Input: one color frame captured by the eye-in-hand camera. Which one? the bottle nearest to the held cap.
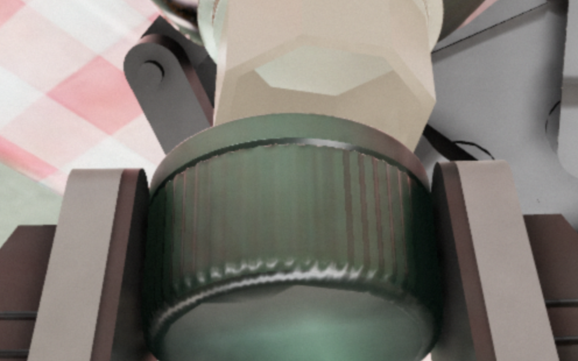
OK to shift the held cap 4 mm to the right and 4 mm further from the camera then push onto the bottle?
Not yet. That move goes the wrong way. Tilt the held cap's tail end 5 deg nearer to the camera, pivoting on its leading end. Move the held cap 4 mm to the right and 4 mm nearer to the camera. Then slide it straight on.
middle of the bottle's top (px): (322, 116)
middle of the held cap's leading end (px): (290, 197)
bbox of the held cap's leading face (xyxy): [149, 111, 429, 266]
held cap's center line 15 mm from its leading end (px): (292, 324)
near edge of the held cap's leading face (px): (287, 110)
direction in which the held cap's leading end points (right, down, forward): [-0.03, -0.82, 0.57]
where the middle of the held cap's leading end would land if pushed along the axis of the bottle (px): (290, 141)
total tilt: 5 deg
